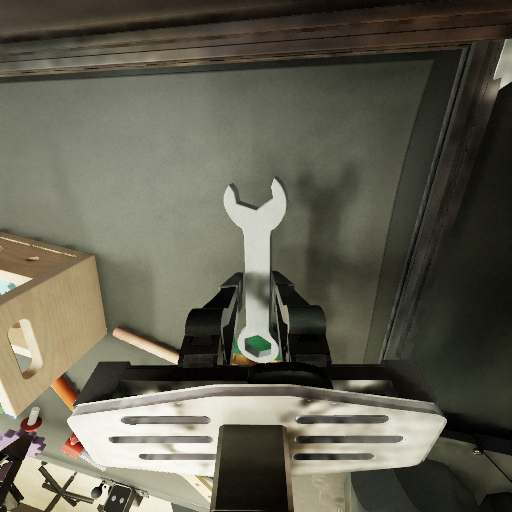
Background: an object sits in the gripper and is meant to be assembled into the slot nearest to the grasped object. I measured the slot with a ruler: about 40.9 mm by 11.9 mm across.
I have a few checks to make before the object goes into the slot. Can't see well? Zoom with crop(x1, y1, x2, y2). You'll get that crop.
crop(180, 190, 400, 410)
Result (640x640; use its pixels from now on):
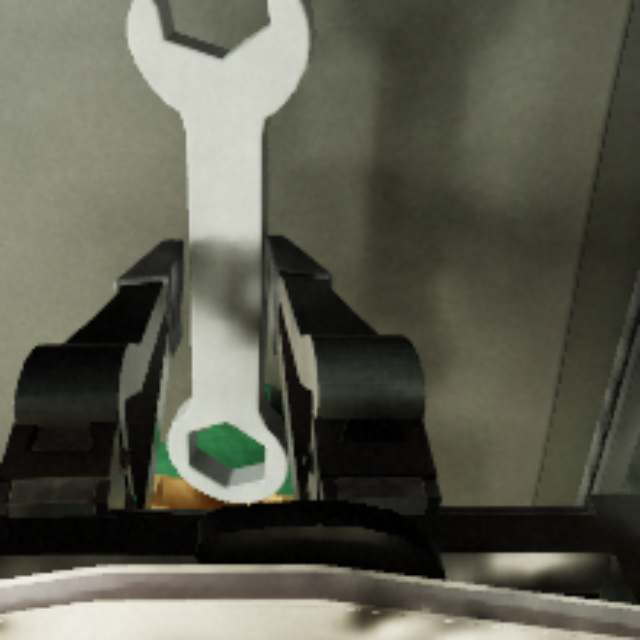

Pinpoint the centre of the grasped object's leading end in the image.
(230, 492)

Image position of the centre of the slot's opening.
(216, 500)

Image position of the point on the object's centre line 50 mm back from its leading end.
(229, 366)

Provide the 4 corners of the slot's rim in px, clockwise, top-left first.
(161, 477), (282, 497), (276, 526), (149, 504)

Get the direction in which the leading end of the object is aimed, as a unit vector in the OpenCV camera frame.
[0.01, 0.90, 0.44]

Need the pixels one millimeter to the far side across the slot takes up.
2.4

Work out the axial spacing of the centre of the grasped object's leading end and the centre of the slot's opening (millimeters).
4 mm

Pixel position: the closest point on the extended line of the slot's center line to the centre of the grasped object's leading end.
(216, 490)

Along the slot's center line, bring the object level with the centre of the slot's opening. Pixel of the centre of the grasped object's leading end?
(231, 502)

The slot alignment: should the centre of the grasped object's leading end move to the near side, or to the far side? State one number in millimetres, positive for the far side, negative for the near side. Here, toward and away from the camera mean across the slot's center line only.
1

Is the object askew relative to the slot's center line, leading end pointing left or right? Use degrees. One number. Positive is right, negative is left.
-1

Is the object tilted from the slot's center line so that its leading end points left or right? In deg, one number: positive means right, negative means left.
-1

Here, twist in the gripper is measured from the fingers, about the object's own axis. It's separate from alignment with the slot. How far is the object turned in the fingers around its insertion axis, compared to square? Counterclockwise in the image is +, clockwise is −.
-14°

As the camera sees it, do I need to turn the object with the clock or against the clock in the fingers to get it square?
against

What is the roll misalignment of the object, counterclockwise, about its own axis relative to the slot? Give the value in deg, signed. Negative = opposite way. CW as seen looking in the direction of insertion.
-1
